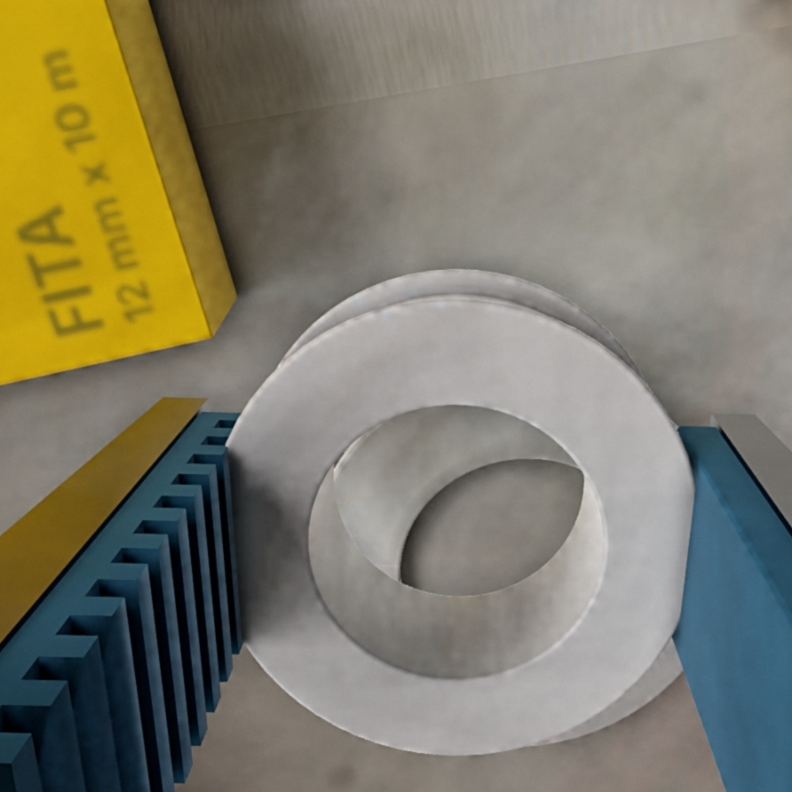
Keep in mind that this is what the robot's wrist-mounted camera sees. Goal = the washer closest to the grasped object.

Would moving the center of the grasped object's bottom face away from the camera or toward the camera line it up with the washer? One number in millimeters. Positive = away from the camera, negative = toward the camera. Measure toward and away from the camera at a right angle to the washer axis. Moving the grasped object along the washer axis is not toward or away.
+24.0
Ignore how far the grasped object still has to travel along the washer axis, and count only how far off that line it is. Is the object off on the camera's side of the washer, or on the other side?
the camera's side
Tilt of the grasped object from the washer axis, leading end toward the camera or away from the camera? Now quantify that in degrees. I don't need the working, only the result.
Away, 2°
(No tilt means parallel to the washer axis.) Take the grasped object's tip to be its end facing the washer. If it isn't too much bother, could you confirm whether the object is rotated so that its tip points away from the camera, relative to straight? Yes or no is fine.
Yes
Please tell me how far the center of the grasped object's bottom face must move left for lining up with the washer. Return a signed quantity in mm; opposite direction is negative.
-3.5
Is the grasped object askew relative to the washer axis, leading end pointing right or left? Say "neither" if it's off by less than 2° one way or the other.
Right
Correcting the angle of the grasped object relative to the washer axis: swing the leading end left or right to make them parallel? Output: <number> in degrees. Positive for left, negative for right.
+5
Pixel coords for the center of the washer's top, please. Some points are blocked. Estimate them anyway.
(524, 575)
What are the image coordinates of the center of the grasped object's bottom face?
(459, 482)
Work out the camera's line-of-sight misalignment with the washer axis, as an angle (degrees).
26°
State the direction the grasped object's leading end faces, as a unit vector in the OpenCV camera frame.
[-0.02, -0.40, 0.92]
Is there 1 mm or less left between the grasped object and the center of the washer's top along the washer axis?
No
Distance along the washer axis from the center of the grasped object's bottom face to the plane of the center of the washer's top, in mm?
27.5 mm
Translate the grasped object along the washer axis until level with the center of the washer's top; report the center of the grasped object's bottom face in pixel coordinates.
(438, 401)
